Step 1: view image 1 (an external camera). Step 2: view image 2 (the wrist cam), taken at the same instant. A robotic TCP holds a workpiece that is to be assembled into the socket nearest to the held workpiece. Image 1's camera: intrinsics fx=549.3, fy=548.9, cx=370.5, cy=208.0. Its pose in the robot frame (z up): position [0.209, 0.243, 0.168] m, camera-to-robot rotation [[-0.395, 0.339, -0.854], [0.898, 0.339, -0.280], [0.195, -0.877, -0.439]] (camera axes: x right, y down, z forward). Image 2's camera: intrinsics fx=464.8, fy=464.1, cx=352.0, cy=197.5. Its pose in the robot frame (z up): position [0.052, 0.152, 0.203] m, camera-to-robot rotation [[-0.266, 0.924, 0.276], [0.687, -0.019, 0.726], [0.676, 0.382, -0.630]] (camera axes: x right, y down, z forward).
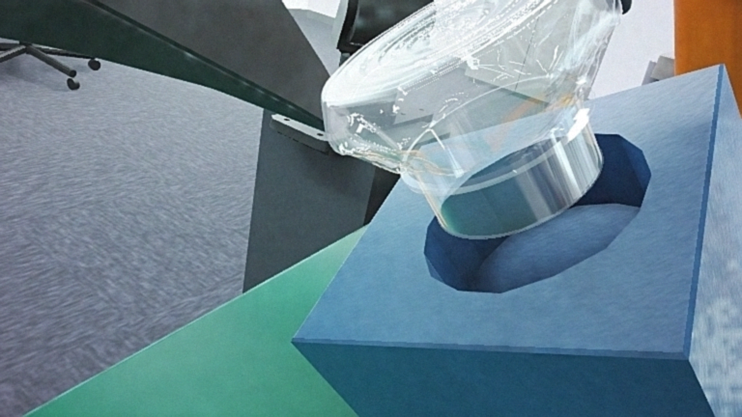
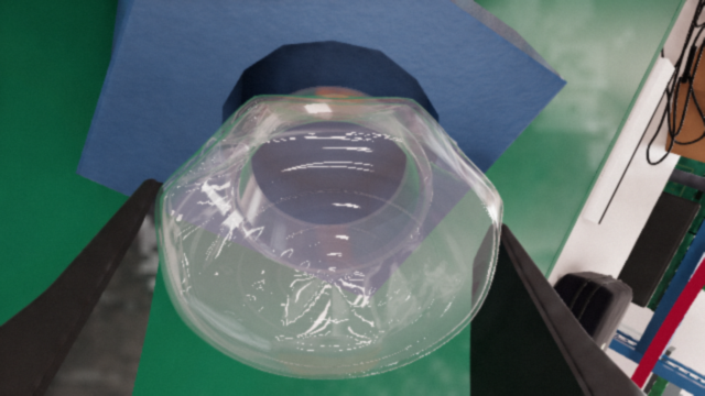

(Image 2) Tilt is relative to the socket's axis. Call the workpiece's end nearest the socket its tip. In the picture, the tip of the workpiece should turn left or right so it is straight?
right
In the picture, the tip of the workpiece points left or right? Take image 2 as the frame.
left
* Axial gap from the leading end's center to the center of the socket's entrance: 7.1 mm
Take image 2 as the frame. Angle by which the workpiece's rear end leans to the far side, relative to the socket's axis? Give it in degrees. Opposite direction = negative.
-1
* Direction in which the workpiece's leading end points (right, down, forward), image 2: [-0.05, -0.57, 0.82]
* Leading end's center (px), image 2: [329, 163]
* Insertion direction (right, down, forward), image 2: [0.01, -0.57, 0.82]
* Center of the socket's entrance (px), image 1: [525, 204]
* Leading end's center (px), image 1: [514, 182]
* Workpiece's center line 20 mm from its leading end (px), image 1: [482, 113]
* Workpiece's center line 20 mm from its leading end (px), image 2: [330, 209]
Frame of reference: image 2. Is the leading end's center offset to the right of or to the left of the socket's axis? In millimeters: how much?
0.2 mm right
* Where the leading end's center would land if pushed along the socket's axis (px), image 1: [526, 204]
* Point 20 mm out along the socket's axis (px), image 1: [490, 141]
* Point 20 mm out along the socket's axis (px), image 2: [325, 192]
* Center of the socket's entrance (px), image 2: [330, 150]
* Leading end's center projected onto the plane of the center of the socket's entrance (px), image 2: [330, 150]
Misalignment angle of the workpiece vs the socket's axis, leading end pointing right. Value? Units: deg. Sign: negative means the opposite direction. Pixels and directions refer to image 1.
-4
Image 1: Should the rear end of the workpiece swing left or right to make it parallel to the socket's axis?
Left
